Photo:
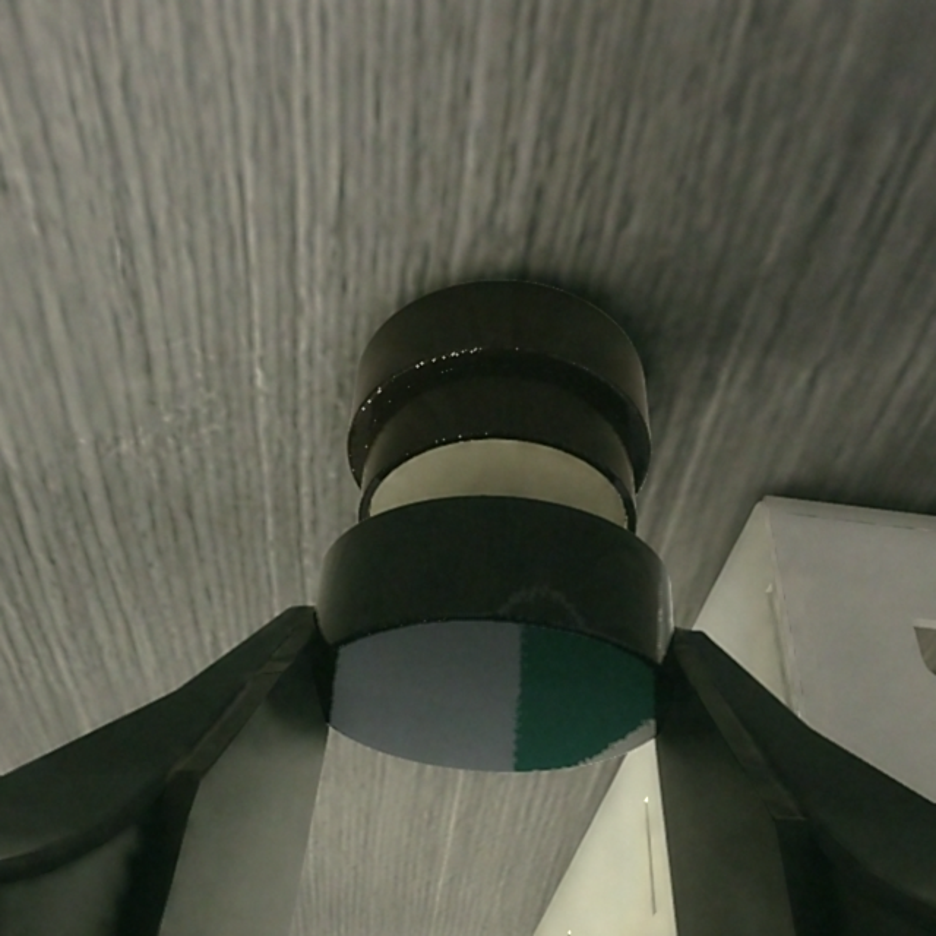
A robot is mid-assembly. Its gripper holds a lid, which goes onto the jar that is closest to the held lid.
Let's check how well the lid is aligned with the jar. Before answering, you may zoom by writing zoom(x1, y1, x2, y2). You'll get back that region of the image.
zoom(220, 170, 780, 730)
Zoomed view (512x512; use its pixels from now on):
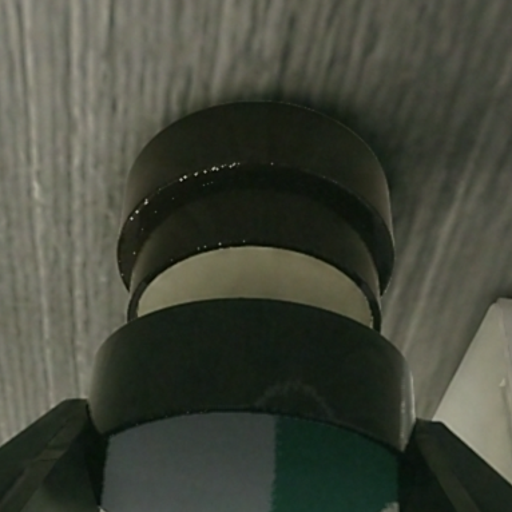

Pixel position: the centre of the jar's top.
(253, 328)

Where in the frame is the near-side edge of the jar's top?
(255, 239)

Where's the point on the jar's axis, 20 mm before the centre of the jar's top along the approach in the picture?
(251, 437)

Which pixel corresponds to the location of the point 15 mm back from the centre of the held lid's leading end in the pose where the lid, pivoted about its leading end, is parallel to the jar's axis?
(249, 479)

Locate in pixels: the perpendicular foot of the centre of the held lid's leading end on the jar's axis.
(251, 414)

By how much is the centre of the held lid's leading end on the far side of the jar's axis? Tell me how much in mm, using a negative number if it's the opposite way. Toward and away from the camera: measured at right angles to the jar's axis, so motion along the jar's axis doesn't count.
-7.0

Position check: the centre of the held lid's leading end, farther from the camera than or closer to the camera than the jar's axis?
Closer

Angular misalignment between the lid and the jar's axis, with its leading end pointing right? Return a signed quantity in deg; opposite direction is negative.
1

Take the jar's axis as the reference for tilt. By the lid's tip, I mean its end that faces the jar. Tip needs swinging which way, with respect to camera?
Away from the camera.

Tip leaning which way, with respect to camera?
Toward the camera.

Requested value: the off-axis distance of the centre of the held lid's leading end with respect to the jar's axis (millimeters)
7.0 mm

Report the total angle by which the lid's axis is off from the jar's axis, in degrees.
7°
